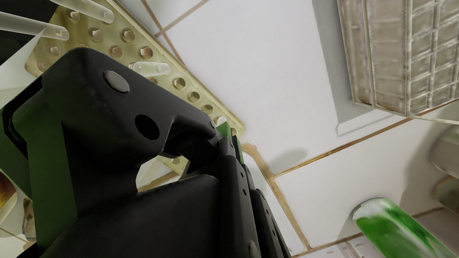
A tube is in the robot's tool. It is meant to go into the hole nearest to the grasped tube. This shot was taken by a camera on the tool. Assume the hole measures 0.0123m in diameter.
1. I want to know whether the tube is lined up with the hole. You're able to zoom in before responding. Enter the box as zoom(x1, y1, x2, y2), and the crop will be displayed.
zoom(170, 60, 270, 160)
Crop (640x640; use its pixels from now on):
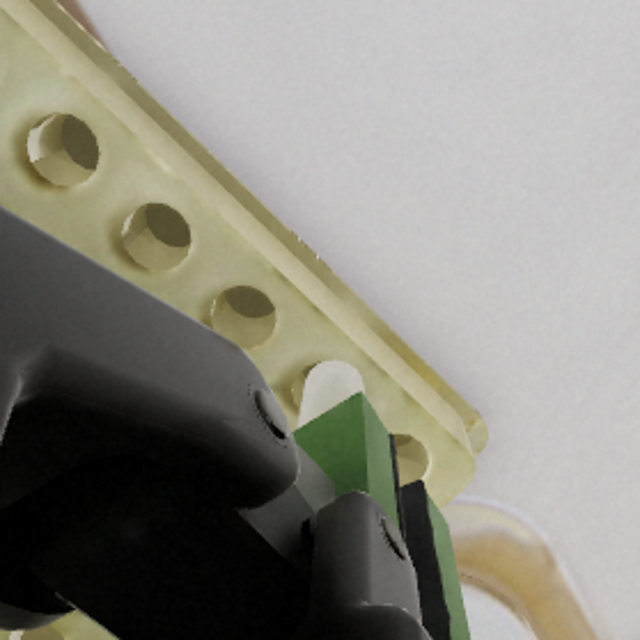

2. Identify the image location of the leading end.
(334, 387)

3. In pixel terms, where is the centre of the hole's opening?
(324, 392)

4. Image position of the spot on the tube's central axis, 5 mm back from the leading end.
(333, 396)

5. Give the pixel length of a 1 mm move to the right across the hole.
5.2

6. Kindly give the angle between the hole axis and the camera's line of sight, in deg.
20.4 degrees

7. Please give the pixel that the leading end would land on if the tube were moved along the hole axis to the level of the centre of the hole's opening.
(334, 384)

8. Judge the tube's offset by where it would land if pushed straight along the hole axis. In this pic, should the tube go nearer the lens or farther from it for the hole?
Farther

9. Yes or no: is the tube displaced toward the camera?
Yes

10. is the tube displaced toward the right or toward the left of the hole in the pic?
toward the right

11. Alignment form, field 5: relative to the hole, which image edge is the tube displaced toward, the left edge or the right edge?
Right edge

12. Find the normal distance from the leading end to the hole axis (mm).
2.5 mm
